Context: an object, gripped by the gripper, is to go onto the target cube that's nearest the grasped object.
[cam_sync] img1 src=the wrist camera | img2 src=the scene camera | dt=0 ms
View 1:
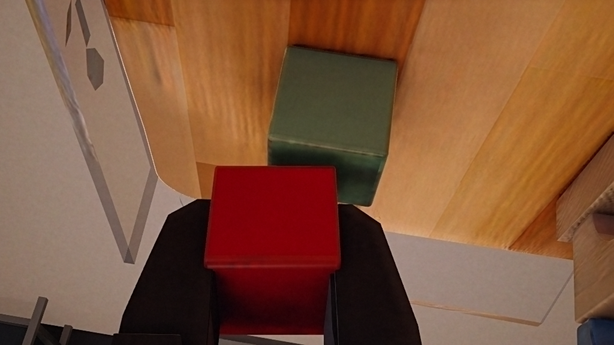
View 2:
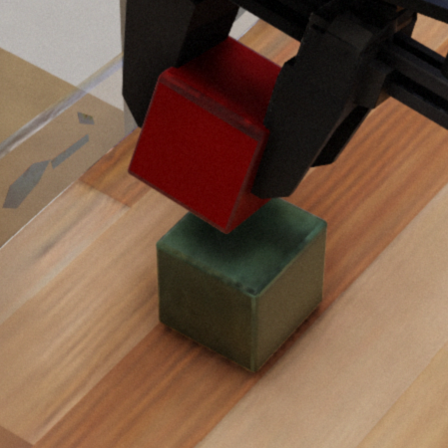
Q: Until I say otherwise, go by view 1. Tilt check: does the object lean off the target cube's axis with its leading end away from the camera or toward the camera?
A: Away
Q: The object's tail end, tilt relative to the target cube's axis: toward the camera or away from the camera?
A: Toward
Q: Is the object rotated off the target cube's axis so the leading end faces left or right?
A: Left
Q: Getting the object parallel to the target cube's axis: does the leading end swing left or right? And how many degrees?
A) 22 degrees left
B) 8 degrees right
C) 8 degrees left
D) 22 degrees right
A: B
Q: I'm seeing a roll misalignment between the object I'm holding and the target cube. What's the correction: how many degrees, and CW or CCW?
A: 3° CW
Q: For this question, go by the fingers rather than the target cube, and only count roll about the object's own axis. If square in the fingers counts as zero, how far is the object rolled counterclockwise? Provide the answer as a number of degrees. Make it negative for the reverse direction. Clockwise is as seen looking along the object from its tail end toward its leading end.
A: 1
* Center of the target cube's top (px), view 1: [322, 175]
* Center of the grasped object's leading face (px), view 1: [276, 204]
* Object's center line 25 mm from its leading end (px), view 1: [274, 288]
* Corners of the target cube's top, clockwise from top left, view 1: [265, 136], [389, 156], [371, 209], [265, 192]
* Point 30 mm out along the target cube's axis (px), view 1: [304, 286]
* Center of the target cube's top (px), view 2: [242, 231]
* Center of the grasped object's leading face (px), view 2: [207, 181]
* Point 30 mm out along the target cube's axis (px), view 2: [244, 138]
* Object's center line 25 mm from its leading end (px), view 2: [238, 96]
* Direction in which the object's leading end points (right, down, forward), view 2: [-0.33, 0.76, 0.56]
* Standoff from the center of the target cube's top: 10.3 mm
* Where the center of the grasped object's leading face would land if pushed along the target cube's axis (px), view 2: [207, 211]
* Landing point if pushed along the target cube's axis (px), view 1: [283, 168]
